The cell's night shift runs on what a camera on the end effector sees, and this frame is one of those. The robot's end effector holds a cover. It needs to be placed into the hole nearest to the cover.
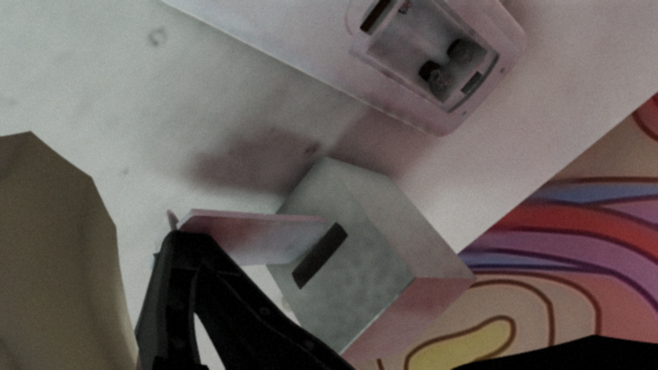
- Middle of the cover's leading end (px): (312, 241)
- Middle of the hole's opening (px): (318, 256)
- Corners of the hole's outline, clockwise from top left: (337, 220), (348, 236), (300, 290), (290, 274)
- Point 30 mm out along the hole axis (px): (259, 251)
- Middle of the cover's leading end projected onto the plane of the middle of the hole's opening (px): (315, 241)
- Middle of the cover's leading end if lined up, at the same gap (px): (315, 255)
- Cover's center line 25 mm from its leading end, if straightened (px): (264, 236)
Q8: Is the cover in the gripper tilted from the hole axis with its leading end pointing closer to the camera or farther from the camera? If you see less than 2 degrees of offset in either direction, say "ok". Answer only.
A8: ok
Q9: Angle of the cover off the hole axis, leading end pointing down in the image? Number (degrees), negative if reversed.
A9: -4
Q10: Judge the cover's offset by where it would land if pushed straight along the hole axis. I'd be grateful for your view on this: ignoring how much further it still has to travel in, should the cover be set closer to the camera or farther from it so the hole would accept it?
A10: closer
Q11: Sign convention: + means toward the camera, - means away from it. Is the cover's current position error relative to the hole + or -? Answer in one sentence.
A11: The error is -.
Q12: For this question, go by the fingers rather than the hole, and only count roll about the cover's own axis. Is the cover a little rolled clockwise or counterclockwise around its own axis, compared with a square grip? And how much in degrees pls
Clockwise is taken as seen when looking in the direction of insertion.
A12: 5 degrees clockwise
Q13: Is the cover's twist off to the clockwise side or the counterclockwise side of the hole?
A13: clockwise
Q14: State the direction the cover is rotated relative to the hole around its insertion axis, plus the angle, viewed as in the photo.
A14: clockwise, 6°
